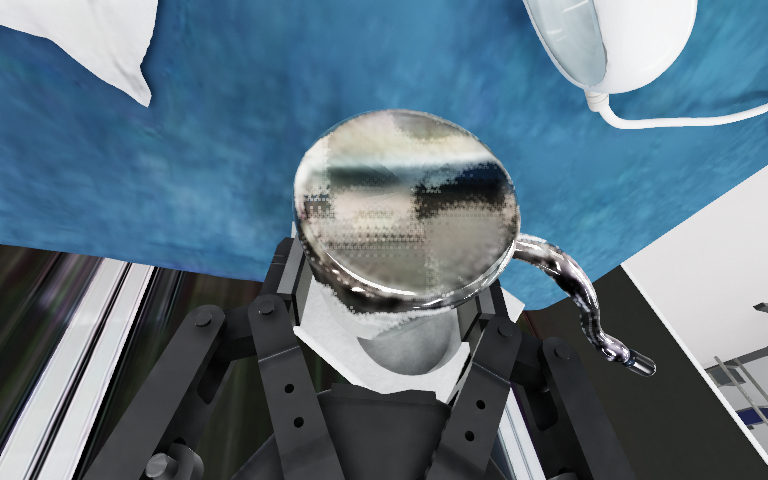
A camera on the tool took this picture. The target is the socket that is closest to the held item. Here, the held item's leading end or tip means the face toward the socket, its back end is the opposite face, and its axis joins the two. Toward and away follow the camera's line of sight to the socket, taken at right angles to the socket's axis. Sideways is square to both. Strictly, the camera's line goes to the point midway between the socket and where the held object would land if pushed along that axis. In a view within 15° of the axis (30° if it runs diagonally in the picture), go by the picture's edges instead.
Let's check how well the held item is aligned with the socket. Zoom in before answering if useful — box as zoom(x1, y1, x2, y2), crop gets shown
zoom(170, 110, 540, 480)
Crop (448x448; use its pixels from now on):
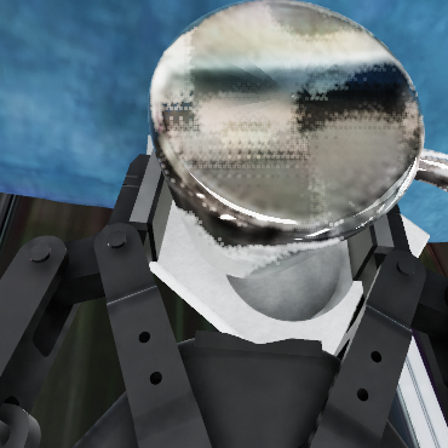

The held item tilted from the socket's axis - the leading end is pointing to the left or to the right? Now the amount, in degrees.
0°

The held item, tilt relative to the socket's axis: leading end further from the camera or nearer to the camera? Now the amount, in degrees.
0°

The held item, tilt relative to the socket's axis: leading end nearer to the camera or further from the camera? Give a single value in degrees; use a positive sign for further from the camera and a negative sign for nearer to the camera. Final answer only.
0

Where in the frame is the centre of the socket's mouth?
(290, 244)

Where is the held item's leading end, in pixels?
(251, 211)

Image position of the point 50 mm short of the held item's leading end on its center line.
(267, 162)

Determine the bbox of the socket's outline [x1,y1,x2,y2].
[220, 178, 359, 321]

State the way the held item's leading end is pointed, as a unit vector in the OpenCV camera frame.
[-0.13, 0.44, 0.89]

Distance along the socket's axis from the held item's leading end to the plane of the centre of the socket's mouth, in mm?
17.3 mm

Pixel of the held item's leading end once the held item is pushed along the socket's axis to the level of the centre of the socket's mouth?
(246, 222)

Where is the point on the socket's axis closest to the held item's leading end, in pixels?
(298, 234)

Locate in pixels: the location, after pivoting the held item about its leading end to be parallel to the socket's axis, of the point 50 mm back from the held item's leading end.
(268, 162)

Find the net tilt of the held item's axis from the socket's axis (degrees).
0°
